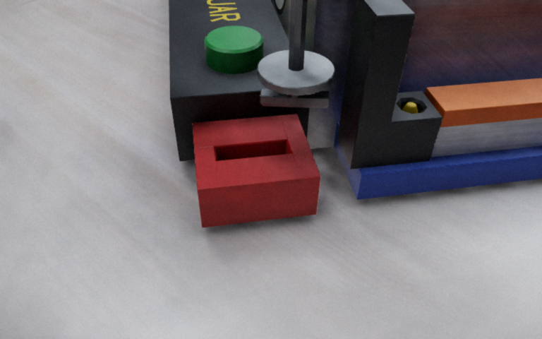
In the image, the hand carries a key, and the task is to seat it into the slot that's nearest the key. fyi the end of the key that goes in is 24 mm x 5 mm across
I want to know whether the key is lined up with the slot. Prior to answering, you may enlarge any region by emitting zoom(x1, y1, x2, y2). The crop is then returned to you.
zoom(190, 0, 450, 260)
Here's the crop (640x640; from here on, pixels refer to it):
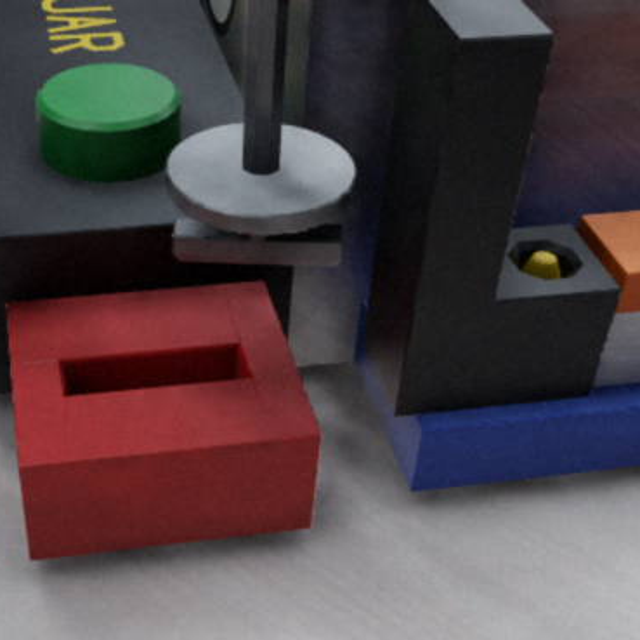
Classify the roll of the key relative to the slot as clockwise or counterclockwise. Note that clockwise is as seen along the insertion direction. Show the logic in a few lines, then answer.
Across its leading end, its midline runs from (175, 256) to (338, 262)
Matched to the slot, that would run from (176, 266) to (335, 252)
So it's rolled about 13° clockwise
=> clockwise
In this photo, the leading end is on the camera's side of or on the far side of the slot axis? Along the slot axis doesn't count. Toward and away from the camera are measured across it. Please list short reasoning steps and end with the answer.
Leading end at (256, 259), slot at (154, 368)
Gap along the axis ≈ 14.5 mm
Pushed straight in, it lands at (252, 339)
Its miss has a component of 31.2 px away from the camera
Scale that way ≈ 4.1 px/mm
Offset = 31.2 / 4.1 = 7.6 mm
=> far side
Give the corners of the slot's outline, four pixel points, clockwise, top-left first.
(61, 361), (238, 344), (249, 376), (65, 394)
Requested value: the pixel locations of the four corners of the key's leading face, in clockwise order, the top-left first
(176, 247), (337, 253), (338, 271), (174, 265)
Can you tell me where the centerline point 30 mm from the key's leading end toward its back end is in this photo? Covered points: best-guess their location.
(265, 59)
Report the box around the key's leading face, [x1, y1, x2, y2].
[174, 247, 338, 271]
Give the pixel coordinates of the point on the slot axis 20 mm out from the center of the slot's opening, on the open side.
(153, 253)
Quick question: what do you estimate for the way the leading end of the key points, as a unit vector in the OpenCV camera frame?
[-0.01, 0.75, 0.66]
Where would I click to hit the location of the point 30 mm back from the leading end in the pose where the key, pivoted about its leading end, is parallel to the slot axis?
(267, 59)
